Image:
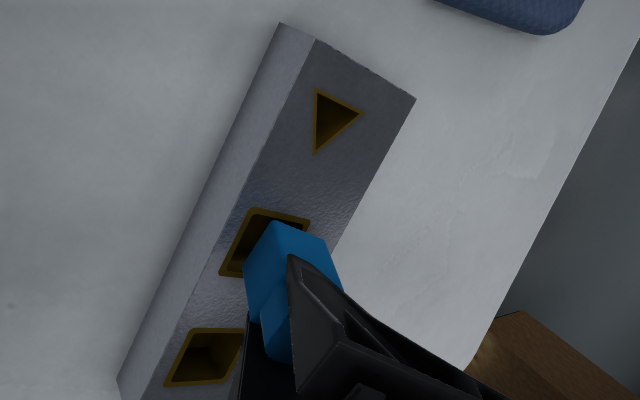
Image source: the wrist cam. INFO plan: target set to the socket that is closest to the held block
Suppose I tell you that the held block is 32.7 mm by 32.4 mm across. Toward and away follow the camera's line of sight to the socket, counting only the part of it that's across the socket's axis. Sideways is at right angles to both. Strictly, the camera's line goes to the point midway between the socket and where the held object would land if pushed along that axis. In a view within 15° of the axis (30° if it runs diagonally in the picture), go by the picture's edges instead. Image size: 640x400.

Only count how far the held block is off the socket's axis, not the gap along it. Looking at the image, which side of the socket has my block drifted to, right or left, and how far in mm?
Right, 4.6 mm
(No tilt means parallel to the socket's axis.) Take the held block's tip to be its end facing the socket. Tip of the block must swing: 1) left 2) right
1
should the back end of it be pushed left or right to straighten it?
right
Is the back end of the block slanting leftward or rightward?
It slants leftward.
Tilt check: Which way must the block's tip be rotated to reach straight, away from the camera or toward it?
The tip must be rotated 11° toward the camera.
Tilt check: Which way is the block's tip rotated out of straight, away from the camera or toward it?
The tip is rotated 11° away from the camera.
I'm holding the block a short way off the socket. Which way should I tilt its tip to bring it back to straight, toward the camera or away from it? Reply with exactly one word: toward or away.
toward
